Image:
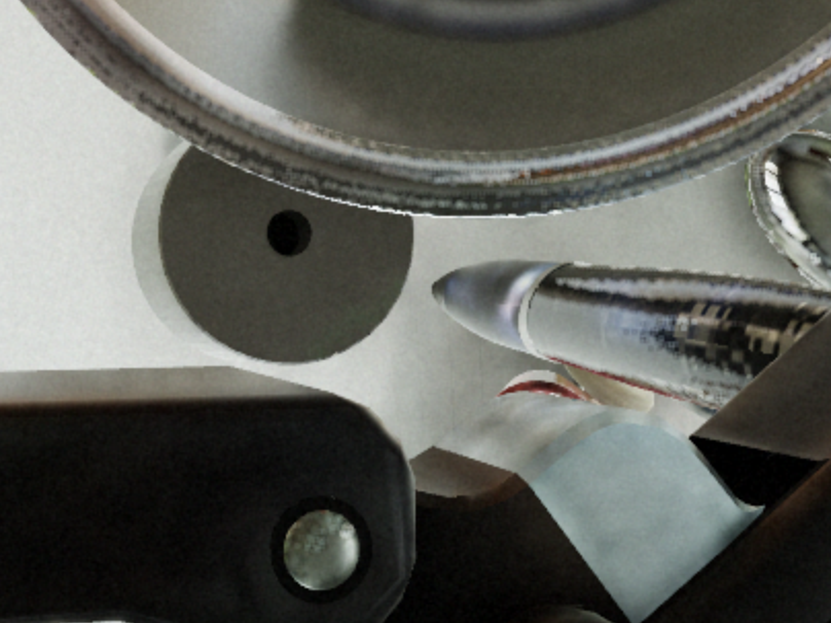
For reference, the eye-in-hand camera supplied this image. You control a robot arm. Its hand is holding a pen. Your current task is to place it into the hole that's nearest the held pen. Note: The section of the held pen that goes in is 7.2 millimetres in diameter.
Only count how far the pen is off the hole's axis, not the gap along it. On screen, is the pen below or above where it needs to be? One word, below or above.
below
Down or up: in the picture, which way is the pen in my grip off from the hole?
down
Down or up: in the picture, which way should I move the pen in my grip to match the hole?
up
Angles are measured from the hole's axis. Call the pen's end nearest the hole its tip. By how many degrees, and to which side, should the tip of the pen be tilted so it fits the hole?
2° to the left
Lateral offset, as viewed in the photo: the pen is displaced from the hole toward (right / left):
Right
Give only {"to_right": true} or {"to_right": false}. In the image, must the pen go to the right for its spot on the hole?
{"to_right": false}
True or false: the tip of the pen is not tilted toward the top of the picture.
False
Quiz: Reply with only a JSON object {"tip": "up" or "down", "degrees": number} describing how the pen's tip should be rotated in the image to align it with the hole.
{"tip": "down", "degrees": 4}
